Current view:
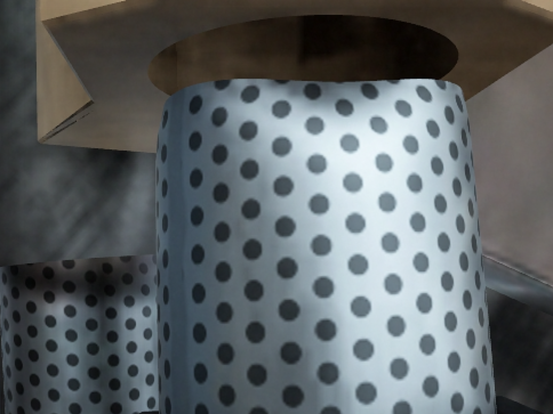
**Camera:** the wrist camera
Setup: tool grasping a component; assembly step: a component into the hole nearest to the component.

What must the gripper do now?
Shift the component 0.9 mm left and 6.8 mm farther from the camera. Then push it straight in.
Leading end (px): (309, 113)
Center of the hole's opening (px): (302, 74)
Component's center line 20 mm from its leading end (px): (315, 234)
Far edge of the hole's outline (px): (304, 111)
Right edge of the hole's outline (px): (455, 65)
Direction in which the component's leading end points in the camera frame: [-0.05, -0.99, 0.11]
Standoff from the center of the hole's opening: 8.7 mm
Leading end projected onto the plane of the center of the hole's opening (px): (306, 62)
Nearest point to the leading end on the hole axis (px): (304, 123)
